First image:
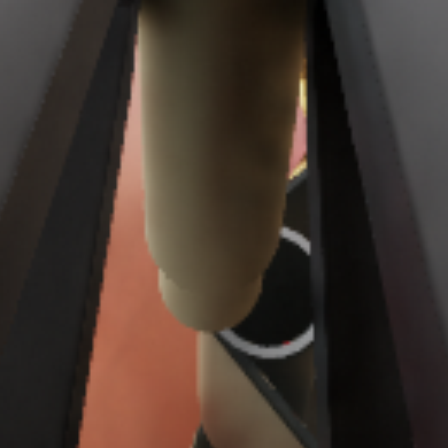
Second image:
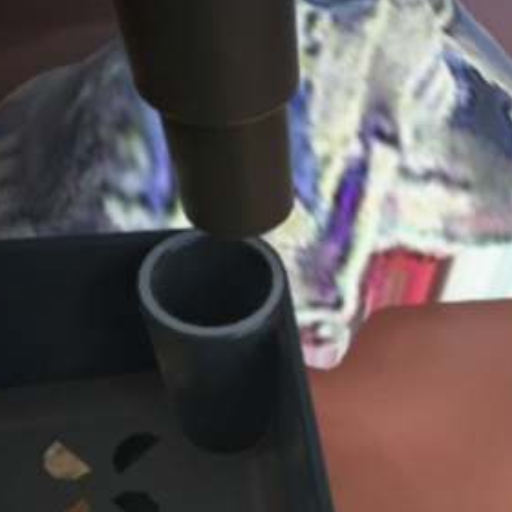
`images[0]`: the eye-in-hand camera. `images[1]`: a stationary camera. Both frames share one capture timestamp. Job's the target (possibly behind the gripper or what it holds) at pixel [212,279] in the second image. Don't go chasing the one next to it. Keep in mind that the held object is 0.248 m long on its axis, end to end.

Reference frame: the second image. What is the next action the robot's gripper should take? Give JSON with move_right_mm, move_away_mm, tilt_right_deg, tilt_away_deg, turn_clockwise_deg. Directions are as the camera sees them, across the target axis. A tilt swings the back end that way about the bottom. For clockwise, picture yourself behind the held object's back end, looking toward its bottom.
{"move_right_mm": -4.0, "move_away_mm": -7.0, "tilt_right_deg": 4, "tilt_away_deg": -5, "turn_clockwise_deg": 0}
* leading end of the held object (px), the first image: [210, 276]
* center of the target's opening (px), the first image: [267, 288]
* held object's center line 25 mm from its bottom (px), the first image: [214, 193]
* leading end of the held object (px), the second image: [239, 204]
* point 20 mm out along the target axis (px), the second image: [197, 154]
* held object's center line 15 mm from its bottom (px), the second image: [222, 96]
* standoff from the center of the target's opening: 6 mm
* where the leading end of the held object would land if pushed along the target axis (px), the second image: [241, 235]
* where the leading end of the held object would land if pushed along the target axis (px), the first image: [208, 298]

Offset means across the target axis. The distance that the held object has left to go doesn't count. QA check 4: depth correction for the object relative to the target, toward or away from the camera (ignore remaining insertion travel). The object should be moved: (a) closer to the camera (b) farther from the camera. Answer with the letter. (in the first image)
b

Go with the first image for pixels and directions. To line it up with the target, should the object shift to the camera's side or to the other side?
the other side
